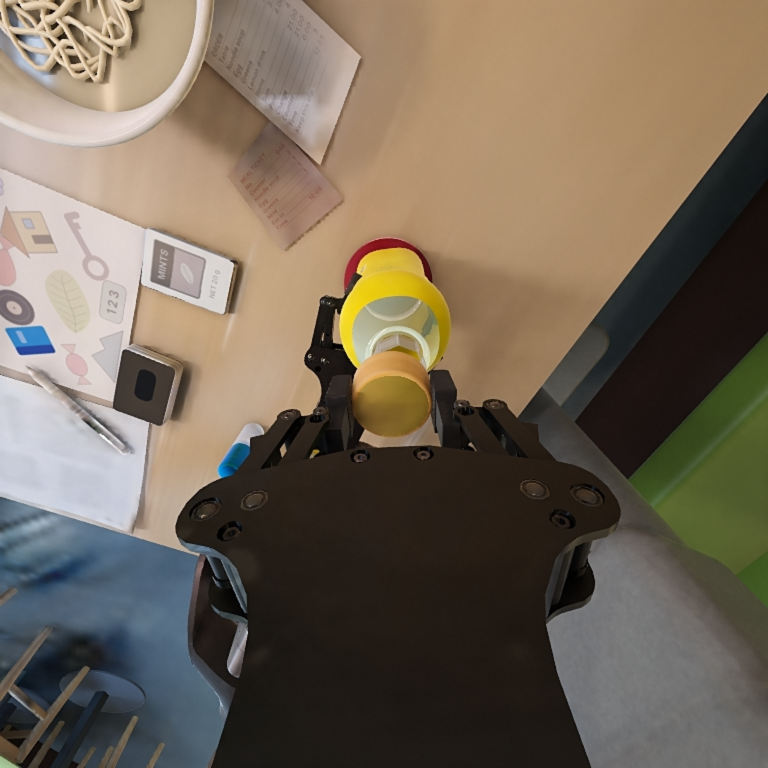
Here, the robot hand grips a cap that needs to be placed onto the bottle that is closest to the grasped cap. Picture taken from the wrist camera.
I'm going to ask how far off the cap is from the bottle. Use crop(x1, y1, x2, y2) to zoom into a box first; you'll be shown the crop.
crop(330, 310, 450, 430)
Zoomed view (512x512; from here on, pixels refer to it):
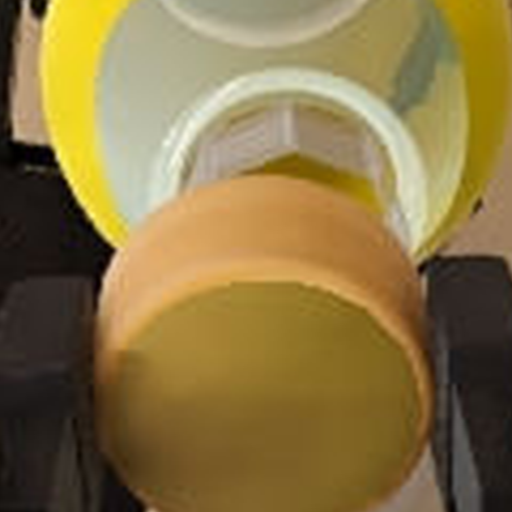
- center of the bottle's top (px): [293, 253]
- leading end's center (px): [261, 319]
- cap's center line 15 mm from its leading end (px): [264, 407]
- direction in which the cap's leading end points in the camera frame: [0.00, -0.52, 0.86]
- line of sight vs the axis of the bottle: 24.0°
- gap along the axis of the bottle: 16.8 mm
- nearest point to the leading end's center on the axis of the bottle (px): [300, 323]
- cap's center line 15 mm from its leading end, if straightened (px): [265, 395]
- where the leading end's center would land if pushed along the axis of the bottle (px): [258, 249]
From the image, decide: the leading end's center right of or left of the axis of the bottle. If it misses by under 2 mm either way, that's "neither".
left
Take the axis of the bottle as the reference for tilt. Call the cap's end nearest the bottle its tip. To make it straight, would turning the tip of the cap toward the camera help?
No
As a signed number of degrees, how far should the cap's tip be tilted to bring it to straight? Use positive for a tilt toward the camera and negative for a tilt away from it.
-4.8°
